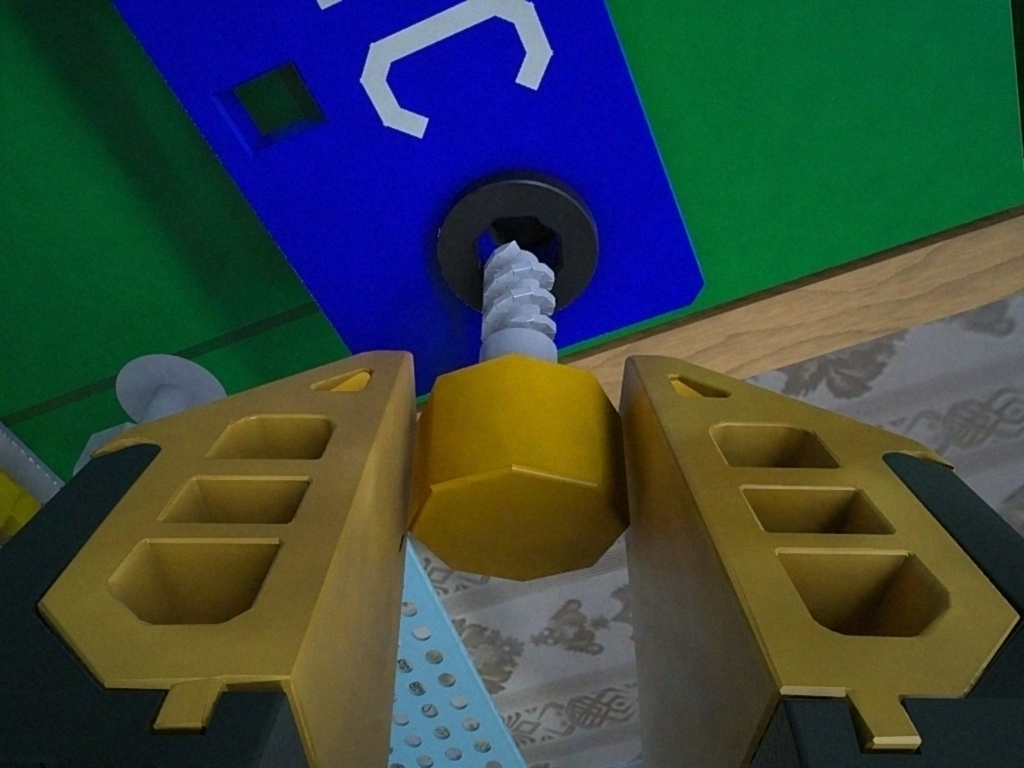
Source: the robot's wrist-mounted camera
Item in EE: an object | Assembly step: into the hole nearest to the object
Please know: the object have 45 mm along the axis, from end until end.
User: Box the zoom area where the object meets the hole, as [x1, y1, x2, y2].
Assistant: [360, 100, 700, 440]
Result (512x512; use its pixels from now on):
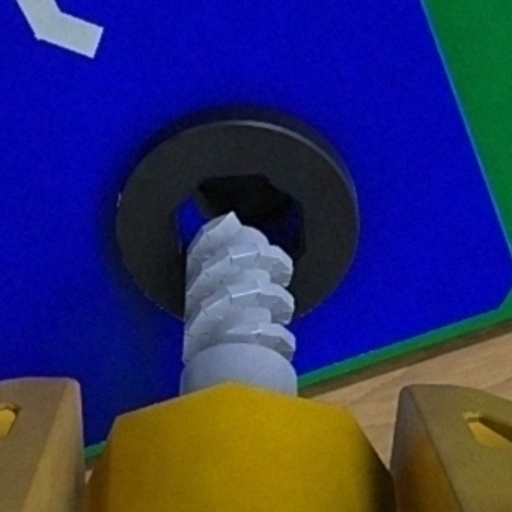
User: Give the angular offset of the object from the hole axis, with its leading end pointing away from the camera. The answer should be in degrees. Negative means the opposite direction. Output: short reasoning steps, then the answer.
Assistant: If it were straight, the object would be seen about 31° from end-on
It's seen about 43° from end-on
Its back end leans 43 - 31 = 12° away from the camera, so its leading end points towards the camera
So: -12
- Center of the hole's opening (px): (238, 233)
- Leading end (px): (238, 246)
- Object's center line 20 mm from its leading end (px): (238, 403)
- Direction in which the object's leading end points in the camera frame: [0.01, -0.77, 0.63]
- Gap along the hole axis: 2.0 mm
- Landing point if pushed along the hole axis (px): (238, 236)
